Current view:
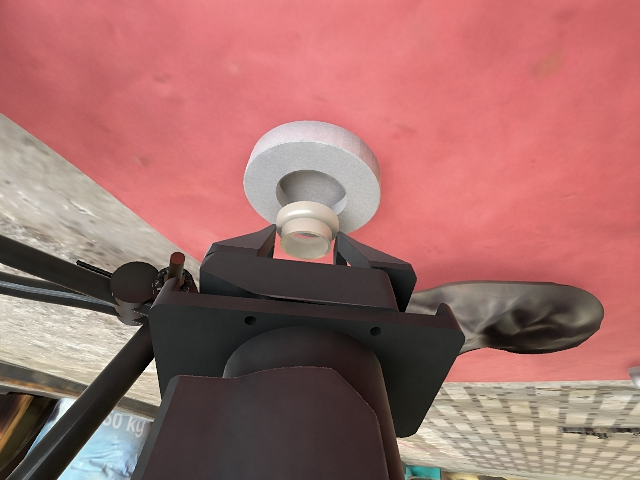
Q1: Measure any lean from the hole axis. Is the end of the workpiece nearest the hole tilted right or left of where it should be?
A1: left
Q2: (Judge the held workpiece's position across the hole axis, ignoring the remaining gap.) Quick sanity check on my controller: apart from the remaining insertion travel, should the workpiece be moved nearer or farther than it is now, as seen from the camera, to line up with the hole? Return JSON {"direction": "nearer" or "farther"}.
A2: {"direction": "nearer"}
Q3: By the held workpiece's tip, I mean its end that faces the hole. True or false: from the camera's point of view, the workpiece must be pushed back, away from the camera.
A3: False
